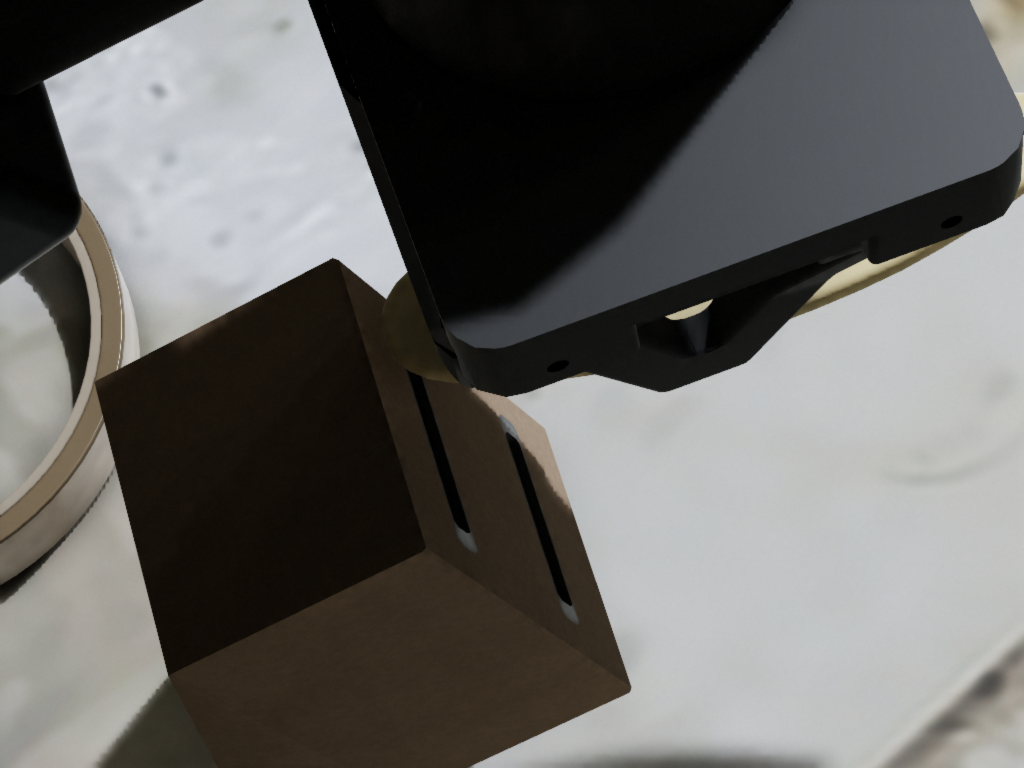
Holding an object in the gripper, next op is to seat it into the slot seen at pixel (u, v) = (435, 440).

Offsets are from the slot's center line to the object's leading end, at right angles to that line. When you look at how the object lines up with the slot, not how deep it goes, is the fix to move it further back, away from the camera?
Yes
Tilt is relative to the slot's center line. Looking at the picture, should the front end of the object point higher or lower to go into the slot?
lower
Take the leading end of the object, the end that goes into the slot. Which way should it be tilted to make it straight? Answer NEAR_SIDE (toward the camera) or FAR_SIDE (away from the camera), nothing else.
FAR_SIDE
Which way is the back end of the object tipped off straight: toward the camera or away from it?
The back end is tipped away from the camera.
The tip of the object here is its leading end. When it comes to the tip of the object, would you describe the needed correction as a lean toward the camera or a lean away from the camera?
Away
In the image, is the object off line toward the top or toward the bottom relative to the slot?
Toward the top
